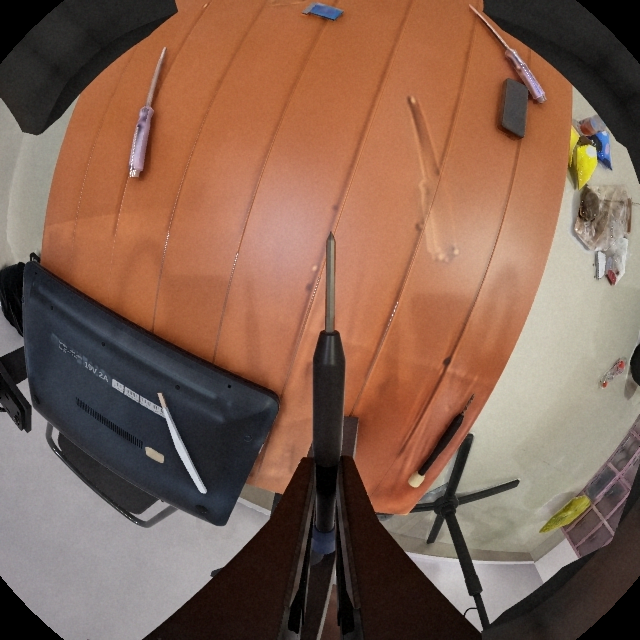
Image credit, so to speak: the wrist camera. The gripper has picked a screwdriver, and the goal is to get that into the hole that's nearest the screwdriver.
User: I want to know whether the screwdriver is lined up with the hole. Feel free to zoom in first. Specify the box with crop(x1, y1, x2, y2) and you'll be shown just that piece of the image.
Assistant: crop(260, 460, 380, 580)
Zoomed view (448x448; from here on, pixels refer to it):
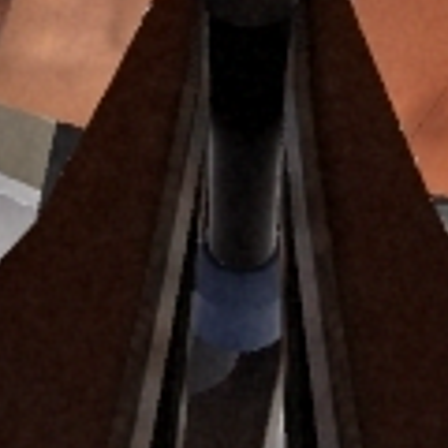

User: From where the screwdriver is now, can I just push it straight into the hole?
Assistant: No. Move the screwdriver 7.5 mm left and 2.2 mm to the near side. Then guide it straight in.
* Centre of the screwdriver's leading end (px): [239, 317]
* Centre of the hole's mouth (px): [180, 347]
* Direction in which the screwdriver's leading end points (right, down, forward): [-0.01, 0.97, 0.26]
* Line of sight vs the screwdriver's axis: 29°
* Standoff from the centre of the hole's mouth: 4.8 mm
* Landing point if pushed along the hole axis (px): [238, 333]
